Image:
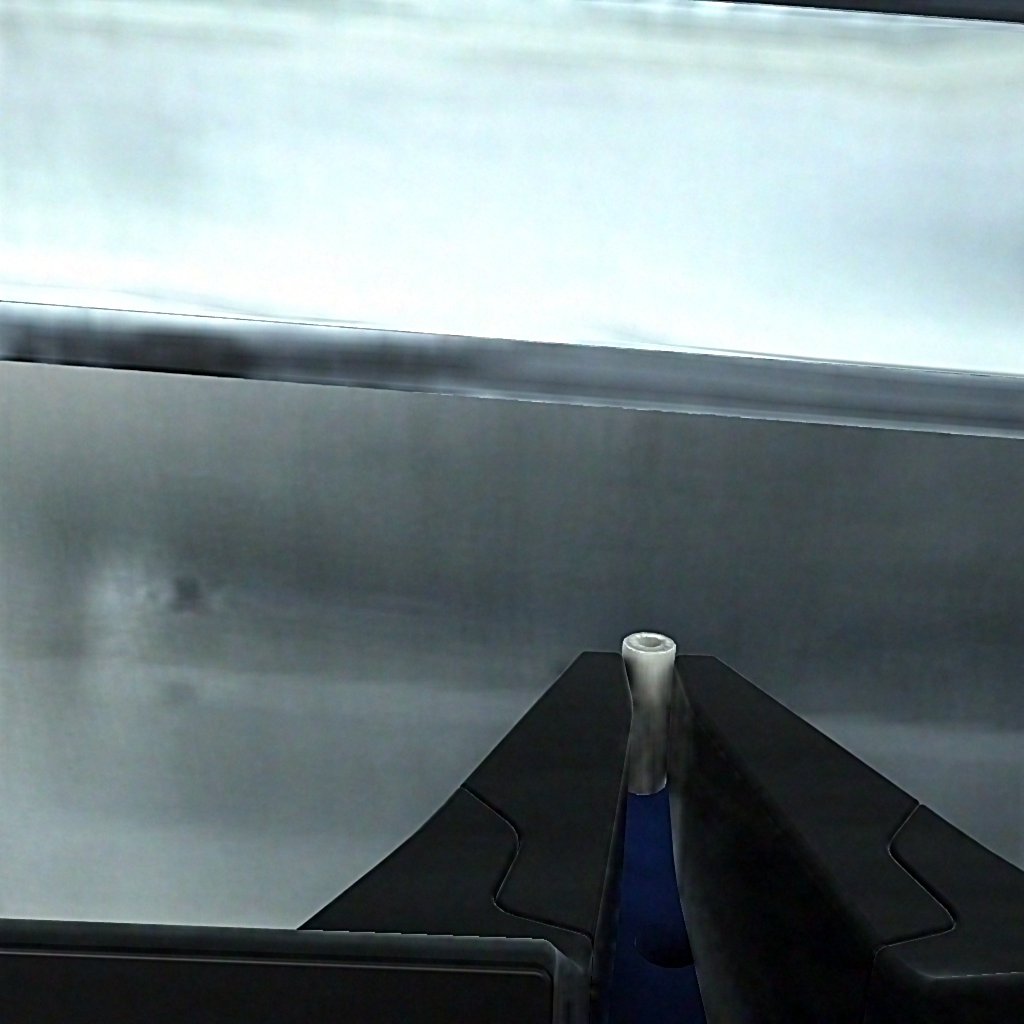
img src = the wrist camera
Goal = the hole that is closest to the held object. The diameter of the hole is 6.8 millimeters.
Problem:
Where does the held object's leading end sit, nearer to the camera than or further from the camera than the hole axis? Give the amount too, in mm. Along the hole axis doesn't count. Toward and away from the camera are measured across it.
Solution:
2.4 mm further
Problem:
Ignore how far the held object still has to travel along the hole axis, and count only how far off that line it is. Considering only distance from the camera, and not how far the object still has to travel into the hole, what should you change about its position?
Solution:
Move it closer to the camera
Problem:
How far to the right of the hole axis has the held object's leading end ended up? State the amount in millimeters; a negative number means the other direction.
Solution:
-3.8
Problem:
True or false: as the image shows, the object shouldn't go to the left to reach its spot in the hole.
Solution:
True
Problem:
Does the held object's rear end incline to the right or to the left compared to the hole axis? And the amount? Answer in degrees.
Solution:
0 degrees
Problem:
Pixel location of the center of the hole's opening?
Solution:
(668, 944)
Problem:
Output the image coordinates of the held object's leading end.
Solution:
(640, 782)
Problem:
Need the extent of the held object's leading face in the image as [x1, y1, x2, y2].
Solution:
[615, 768, 665, 795]
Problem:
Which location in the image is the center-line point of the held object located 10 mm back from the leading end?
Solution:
(646, 690)
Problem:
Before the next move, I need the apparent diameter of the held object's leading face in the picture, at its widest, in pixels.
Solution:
50
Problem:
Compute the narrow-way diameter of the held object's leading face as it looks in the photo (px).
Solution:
27
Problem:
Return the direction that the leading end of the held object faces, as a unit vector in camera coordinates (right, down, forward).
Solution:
[-0.02, 0.95, 0.31]
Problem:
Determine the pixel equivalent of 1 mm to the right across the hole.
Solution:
10.1
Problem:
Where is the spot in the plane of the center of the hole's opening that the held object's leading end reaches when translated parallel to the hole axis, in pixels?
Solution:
(632, 924)
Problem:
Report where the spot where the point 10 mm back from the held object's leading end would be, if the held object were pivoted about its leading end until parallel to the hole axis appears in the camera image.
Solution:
(645, 689)
